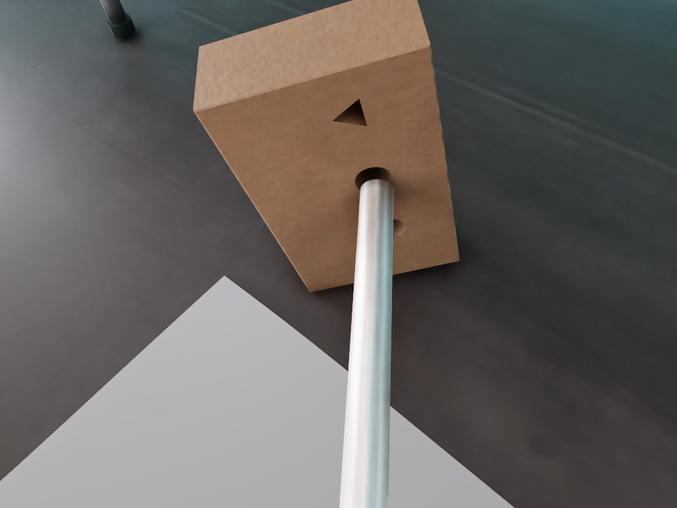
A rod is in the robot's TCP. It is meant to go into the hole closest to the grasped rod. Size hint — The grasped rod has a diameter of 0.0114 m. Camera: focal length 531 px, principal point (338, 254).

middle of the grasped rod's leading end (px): (376, 190)
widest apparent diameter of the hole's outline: 38 px
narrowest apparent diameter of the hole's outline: 25 px
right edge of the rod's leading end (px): (393, 189)
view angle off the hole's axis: 49°
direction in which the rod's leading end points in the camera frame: [0.07, -0.81, 0.58]
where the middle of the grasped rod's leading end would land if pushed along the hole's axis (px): (376, 187)

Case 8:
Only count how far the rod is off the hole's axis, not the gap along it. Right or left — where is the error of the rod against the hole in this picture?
Right

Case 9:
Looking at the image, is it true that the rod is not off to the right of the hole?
No

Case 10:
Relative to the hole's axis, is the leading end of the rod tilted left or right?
right

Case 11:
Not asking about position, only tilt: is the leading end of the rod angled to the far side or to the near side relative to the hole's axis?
far side

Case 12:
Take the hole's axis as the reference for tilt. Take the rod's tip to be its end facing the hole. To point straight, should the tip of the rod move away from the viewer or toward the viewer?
toward

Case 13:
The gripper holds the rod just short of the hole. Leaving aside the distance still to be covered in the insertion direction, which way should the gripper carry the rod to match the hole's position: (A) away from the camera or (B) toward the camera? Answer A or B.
B
